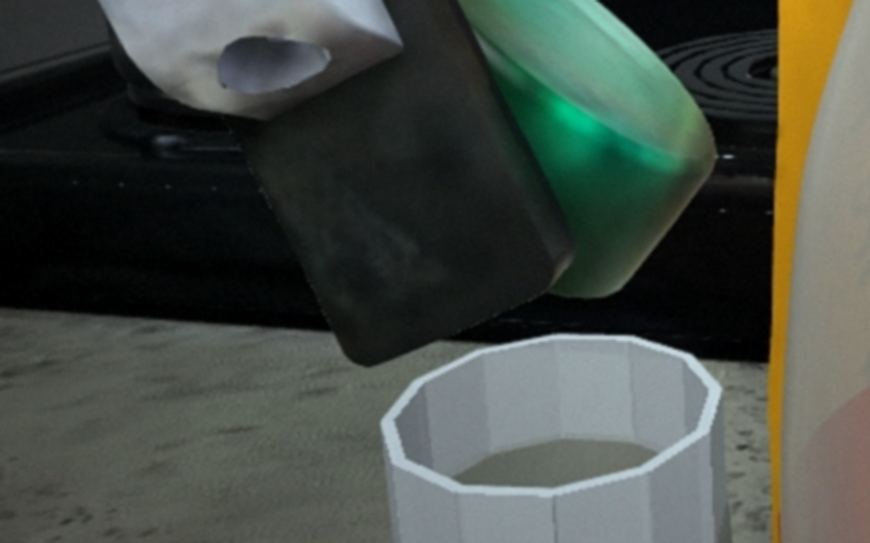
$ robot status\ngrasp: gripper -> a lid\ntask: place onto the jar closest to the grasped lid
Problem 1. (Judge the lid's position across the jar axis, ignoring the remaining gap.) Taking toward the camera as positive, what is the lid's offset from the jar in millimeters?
-4.7 mm
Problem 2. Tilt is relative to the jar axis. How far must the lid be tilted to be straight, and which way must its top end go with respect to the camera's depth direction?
11.0 degrees, top end away from the camera
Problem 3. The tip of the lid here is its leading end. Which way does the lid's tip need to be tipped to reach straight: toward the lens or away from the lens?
Toward the lens, by 11.0°.
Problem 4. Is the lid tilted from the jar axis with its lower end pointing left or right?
Left
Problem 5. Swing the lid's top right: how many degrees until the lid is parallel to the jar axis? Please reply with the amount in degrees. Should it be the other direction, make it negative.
-38.7
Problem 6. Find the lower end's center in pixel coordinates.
(470, 159)
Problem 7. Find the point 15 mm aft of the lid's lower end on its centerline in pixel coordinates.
(552, 51)
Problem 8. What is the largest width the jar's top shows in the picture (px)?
341 px
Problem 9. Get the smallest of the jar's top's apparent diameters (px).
157 px
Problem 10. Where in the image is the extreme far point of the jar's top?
(545, 336)
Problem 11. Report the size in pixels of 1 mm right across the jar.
9.3
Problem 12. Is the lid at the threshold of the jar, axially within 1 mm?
No
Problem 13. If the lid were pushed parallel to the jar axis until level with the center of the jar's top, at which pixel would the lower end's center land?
(490, 392)
